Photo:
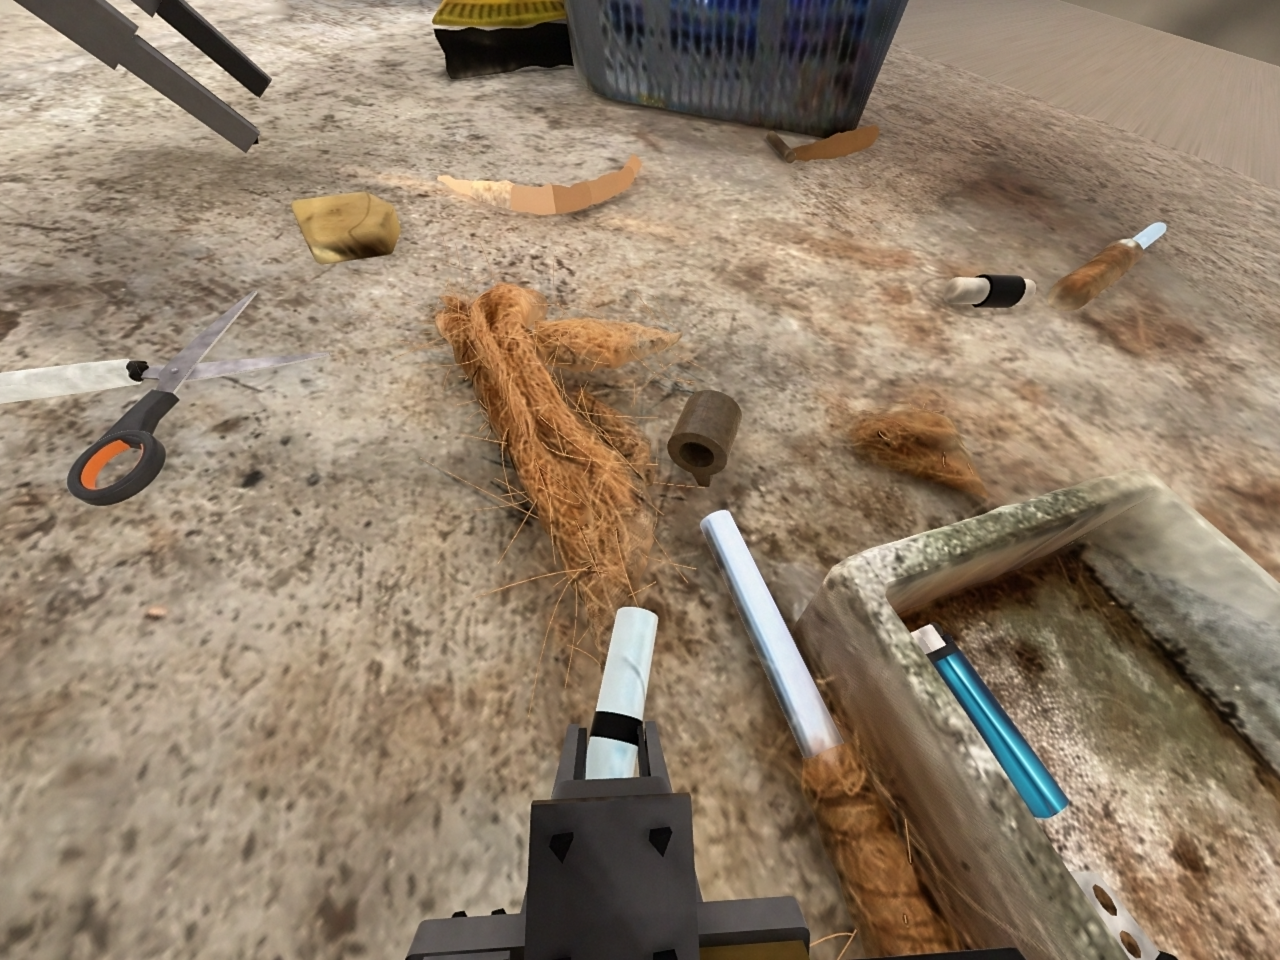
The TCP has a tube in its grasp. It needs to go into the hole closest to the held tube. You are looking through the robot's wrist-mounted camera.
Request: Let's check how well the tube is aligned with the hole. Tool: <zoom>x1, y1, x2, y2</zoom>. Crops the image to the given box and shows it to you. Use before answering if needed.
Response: <zoom>280, 350, 820, 890</zoom>
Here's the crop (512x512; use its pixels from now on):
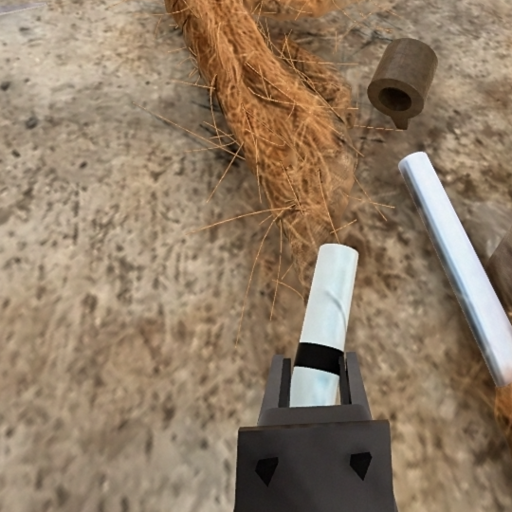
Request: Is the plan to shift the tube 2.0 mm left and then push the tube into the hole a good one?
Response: Not yet. Tilt the tube's rear end 11° left, pivoting on its leading end. Then make that move, and push it straight in.
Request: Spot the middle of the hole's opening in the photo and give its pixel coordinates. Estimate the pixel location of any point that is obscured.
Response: (394, 99)
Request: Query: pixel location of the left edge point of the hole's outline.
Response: (378, 93)
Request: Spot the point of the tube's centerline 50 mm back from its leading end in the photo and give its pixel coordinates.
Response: (317, 369)
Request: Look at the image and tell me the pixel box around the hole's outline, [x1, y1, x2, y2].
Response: [378, 87, 411, 111]
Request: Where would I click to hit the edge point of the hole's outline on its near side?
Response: (398, 88)
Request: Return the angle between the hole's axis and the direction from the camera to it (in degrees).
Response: 50°
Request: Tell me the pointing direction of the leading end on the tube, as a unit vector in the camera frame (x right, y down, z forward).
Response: [0.18, -0.79, 0.58]
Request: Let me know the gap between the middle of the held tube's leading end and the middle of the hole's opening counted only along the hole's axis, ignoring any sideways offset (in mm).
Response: 100.1 mm
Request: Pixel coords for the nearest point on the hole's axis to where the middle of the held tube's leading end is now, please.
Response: (335, 249)
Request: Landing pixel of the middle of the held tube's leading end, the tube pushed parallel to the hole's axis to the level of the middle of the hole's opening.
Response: (397, 100)
